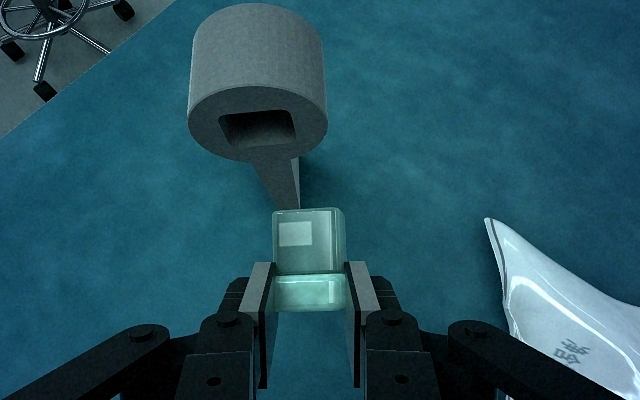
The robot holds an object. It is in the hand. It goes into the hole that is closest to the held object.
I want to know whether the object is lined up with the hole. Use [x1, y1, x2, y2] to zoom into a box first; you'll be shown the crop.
[130, 70, 420, 360]
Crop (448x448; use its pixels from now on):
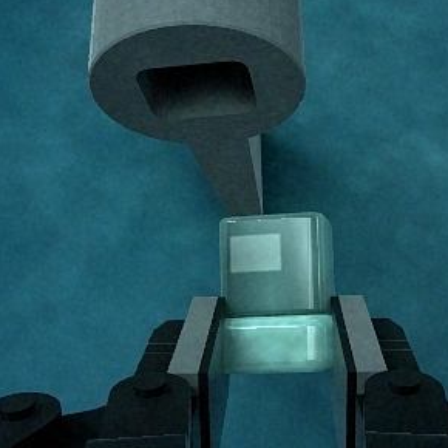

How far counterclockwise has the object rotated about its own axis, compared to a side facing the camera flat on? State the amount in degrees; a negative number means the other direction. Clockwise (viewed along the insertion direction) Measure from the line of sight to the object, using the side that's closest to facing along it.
10.8

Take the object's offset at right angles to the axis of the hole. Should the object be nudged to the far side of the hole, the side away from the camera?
No

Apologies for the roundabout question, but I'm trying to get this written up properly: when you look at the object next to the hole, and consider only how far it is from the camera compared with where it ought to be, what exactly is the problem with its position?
It's too far from the camera
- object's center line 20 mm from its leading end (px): (280, 313)
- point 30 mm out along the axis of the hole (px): (198, 209)
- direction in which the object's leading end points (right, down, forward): [-0.04, -0.98, 0.19]

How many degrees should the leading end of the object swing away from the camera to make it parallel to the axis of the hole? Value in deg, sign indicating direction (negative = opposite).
14.3

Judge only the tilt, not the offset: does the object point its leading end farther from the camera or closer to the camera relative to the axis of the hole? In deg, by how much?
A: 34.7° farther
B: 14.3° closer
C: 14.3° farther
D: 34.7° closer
B

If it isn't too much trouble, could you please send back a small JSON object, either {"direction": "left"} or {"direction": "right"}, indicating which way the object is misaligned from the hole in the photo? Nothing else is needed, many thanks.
{"direction": "right"}
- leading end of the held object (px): (277, 220)

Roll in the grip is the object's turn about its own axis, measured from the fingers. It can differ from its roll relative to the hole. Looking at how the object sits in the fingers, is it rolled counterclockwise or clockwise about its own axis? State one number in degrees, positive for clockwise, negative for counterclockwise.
-10.5

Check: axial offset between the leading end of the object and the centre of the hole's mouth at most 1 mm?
no
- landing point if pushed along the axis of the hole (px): (271, 96)
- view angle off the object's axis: 80.7°
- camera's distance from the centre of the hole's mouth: 17.6 cm

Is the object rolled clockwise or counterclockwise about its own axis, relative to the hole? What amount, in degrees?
5.2° counterclockwise

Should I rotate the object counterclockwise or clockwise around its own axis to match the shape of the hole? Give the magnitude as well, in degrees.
5.2° clockwise
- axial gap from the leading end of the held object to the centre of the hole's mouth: 32.0 mm
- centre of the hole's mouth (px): (198, 92)
